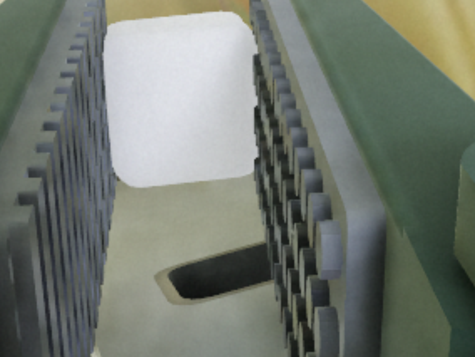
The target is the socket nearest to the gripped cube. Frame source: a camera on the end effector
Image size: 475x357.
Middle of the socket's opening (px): (250, 265)
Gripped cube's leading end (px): (186, 171)
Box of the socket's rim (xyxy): [168, 234, 338, 299]
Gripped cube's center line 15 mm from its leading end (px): (175, 33)
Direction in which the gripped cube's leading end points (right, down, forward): [0.08, 0.91, 0.41]
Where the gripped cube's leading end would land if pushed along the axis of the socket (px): (211, 278)

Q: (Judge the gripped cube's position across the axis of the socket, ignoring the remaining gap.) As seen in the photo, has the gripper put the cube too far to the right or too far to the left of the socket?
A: It has put it too far to the left.

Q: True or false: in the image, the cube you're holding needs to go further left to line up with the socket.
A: False

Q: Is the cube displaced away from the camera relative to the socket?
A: No

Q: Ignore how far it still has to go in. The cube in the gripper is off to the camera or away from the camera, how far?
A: To the camera, 1.7 mm.

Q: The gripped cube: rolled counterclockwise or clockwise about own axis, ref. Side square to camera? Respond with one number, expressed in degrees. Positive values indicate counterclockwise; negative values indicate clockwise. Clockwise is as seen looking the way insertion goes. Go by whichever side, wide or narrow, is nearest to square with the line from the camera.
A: 4.6

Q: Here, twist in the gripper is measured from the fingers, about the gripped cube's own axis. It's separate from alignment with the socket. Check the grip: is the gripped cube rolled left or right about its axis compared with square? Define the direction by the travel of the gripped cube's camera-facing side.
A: Right

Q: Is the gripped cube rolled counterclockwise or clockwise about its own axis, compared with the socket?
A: Clockwise

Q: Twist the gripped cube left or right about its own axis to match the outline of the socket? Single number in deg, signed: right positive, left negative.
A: 5.3

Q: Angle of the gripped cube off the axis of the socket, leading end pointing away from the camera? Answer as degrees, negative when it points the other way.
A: 5.9

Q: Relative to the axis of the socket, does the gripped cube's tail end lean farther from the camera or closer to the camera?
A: Closer
